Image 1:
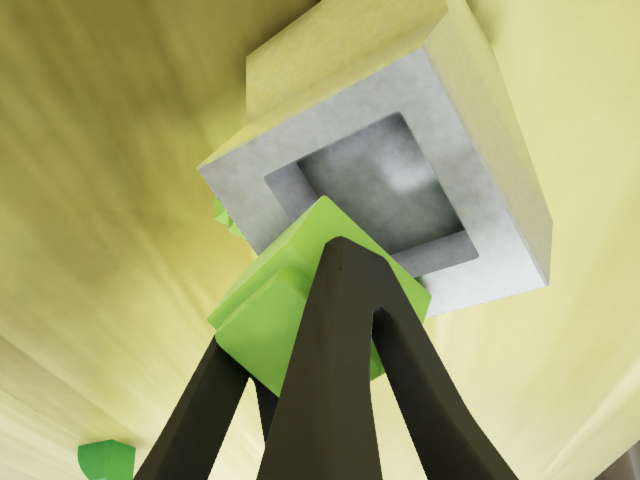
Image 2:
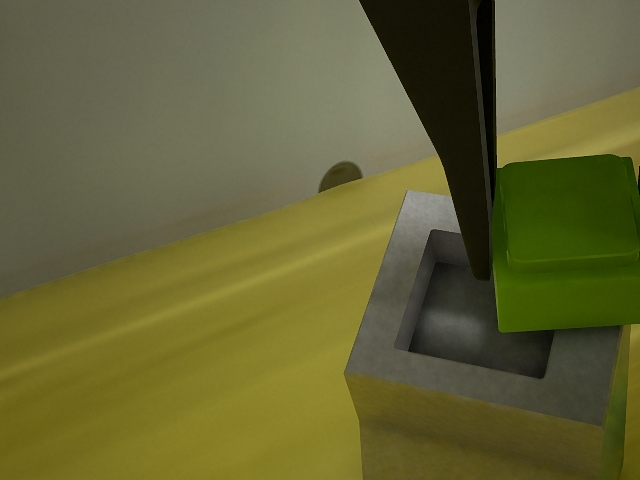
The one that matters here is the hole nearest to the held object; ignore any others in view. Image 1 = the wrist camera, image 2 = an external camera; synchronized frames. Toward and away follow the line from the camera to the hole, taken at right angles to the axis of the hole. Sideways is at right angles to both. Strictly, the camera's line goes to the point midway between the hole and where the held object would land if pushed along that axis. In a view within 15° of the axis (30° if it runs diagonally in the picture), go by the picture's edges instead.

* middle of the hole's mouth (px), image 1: (367, 215)
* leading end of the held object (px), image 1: (333, 282)
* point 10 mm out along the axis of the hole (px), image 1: (353, 241)
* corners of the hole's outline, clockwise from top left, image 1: (262, 176), (399, 109), (480, 257), (343, 299)
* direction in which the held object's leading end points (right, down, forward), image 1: [0.34, -0.52, 0.78]
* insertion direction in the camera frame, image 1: [0.34, -0.52, 0.78]
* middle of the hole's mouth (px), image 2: (484, 299)
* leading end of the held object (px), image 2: (563, 268)
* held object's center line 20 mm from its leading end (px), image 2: (566, 216)
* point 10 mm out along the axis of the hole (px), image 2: (482, 275)
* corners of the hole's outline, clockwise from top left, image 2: (431, 228), (572, 252), (543, 379), (392, 348)
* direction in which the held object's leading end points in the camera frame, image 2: [0.17, 0.57, 0.80]
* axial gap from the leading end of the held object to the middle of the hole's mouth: 0.0008 m
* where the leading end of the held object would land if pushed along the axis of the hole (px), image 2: (563, 270)
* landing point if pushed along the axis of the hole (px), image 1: (334, 280)

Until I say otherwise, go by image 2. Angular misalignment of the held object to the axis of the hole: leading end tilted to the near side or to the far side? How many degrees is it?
0°

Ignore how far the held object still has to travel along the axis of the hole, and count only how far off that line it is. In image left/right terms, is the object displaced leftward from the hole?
No

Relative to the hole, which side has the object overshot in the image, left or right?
Right

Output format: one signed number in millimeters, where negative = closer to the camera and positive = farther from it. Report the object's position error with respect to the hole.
7.9

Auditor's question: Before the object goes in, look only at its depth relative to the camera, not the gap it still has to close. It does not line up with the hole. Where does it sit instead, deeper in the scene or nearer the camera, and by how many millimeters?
Deeper in the scene, 7.9 mm

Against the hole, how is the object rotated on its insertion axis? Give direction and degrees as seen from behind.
Anticlockwise 17°
